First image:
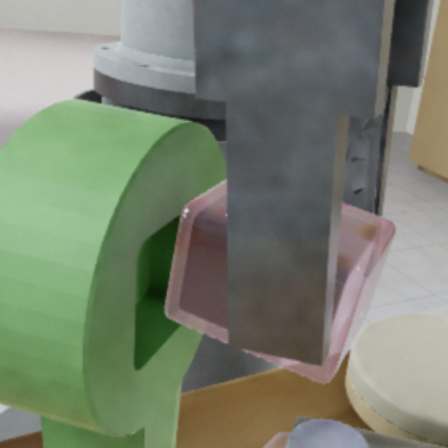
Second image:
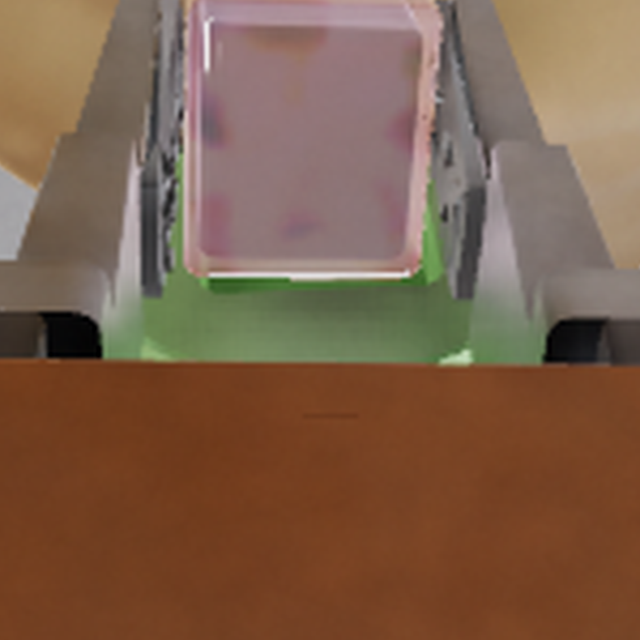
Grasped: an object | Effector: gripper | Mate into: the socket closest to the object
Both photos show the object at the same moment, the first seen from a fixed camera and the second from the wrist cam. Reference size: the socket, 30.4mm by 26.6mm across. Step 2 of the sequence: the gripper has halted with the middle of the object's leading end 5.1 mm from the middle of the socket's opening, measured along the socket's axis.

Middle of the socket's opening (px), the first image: (172, 279)
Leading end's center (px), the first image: (206, 237)
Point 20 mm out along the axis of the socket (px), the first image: (269, 303)
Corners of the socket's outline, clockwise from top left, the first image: (137, 245), (207, 194), (198, 305), (133, 377)
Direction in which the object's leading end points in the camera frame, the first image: [-0.92, -0.36, 0.18]
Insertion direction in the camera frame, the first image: [-0.96, -0.22, 0.16]
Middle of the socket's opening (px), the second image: (317, 230)
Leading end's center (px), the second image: (296, 237)
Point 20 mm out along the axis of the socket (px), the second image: (314, 95)
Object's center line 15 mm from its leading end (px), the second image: (302, 124)
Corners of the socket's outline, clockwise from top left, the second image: (202, 183), (421, 174), (444, 283), (199, 294)
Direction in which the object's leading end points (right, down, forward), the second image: [-0.07, 0.91, 0.42]
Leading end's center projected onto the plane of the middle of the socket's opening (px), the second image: (297, 271)
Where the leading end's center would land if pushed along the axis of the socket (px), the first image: (181, 232)

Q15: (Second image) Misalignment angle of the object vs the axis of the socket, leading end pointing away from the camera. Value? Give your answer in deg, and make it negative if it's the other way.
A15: -7.4

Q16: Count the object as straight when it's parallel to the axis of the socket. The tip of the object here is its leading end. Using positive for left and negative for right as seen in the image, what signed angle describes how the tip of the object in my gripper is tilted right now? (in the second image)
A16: 4.3°

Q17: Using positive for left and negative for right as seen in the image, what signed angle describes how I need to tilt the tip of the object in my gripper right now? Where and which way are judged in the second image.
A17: -4.3°

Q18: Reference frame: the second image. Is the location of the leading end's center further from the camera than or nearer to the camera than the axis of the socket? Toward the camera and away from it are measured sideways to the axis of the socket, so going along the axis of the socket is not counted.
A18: Nearer

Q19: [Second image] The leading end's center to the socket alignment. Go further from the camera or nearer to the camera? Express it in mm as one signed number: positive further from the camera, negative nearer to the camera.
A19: 9.2

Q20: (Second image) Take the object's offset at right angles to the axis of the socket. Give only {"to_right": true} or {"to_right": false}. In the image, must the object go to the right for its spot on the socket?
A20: {"to_right": true}

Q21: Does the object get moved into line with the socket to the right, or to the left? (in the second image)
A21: right
